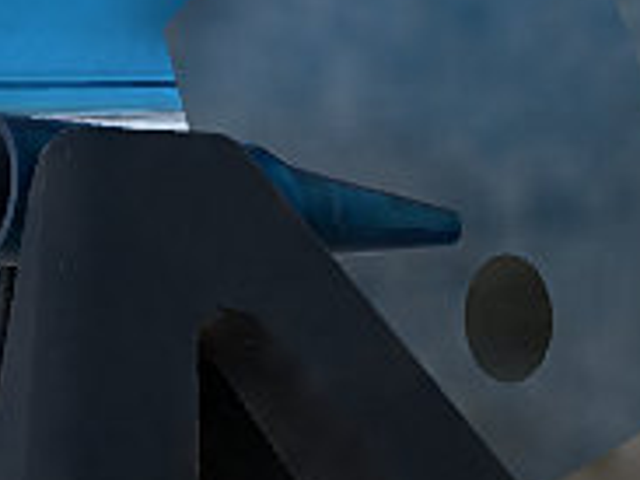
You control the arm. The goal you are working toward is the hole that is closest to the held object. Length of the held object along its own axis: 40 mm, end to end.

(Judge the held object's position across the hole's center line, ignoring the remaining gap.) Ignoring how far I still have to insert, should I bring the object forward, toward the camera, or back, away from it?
I should bring it forward.

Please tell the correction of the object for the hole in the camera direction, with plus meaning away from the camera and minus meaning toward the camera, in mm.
-4.1 mm

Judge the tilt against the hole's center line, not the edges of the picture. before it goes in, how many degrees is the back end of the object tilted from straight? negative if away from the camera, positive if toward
-2°

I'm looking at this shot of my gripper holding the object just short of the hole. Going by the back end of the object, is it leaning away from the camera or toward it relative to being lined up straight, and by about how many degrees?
Away from the camera, 2°

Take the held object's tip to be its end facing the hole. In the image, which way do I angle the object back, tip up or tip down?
Tip up

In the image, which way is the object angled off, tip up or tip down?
Tip down

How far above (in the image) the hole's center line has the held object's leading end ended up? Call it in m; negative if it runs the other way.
0.0066

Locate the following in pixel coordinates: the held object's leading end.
[454, 228]

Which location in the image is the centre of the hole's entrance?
[507, 318]

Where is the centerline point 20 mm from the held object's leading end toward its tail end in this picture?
[236, 207]

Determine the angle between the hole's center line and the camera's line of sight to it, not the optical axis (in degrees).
47 deg

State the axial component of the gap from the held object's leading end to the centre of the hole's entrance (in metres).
0.0013 m

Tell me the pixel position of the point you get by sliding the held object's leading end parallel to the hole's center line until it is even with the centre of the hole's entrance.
[467, 228]

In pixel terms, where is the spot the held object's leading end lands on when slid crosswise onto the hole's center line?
[494, 319]
